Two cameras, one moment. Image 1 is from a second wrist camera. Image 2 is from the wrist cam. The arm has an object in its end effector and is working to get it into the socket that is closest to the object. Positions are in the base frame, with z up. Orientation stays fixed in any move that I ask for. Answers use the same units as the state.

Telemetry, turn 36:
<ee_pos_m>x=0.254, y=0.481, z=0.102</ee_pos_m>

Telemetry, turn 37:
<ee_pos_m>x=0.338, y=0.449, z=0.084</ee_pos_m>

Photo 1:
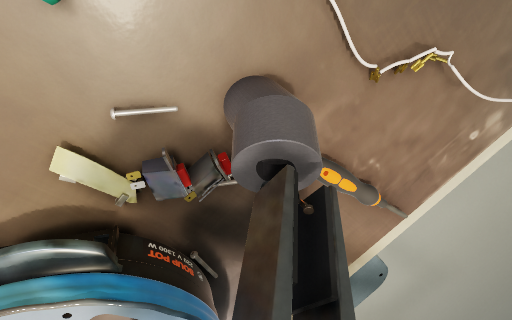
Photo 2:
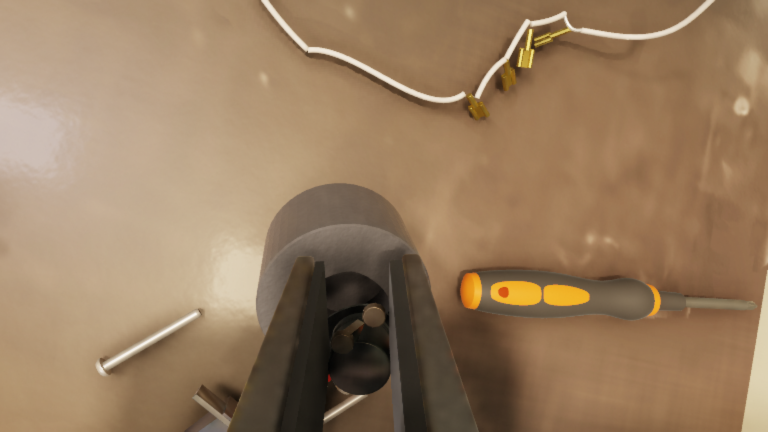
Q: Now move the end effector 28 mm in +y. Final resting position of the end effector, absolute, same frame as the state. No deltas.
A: x=0.338, y=0.477, z=0.084

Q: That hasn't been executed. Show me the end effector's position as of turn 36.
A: x=0.254, y=0.481, z=0.102
